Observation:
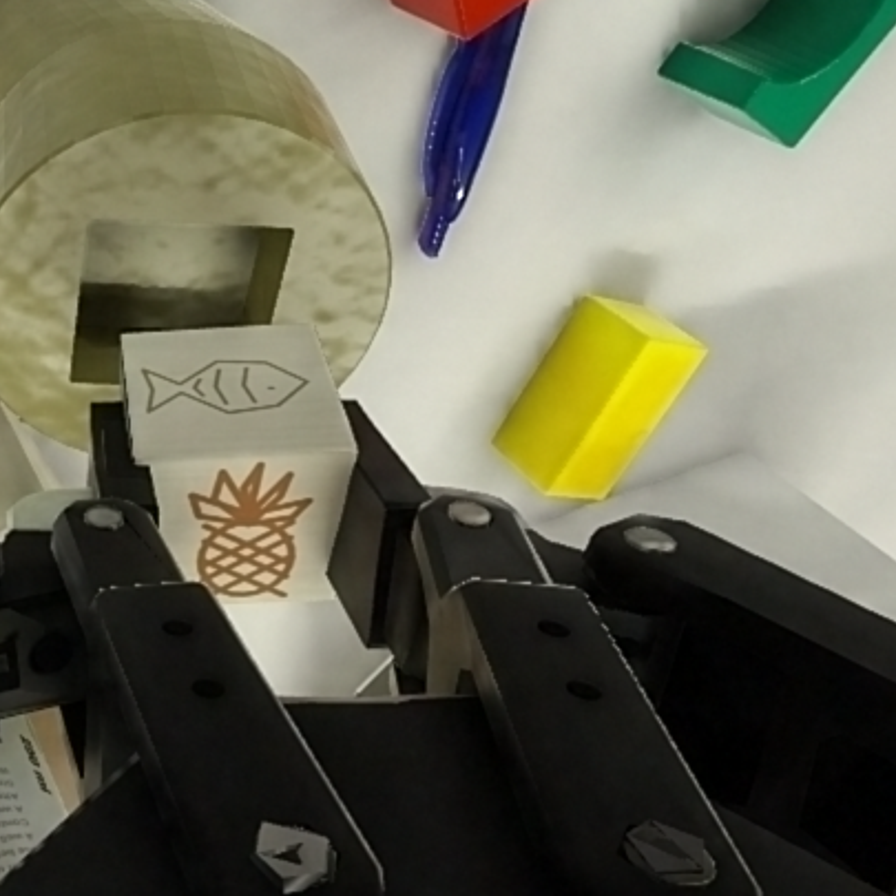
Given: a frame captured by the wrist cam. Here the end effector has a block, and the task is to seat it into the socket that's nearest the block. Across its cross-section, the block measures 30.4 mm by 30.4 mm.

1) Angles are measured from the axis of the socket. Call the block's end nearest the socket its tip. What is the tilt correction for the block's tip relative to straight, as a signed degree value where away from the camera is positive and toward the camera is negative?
-3°
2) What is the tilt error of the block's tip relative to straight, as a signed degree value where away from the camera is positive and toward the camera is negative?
+3°
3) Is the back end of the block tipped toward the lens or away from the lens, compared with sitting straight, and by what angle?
Toward the lens, 3°
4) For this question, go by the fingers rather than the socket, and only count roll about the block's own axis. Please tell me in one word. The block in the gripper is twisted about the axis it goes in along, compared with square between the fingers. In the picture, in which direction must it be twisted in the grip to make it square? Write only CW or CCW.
CW
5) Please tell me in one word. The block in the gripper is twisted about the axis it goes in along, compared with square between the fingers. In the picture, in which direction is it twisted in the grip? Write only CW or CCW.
CCW
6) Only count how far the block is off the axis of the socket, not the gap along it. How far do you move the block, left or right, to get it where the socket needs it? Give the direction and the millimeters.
2.7 mm left
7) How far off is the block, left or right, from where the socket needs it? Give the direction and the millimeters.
2.7 mm right
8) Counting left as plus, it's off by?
-2.7 mm
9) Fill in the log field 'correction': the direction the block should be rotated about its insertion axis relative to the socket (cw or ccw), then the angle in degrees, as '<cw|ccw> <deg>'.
cw 8
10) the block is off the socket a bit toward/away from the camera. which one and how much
away, 3.4 mm
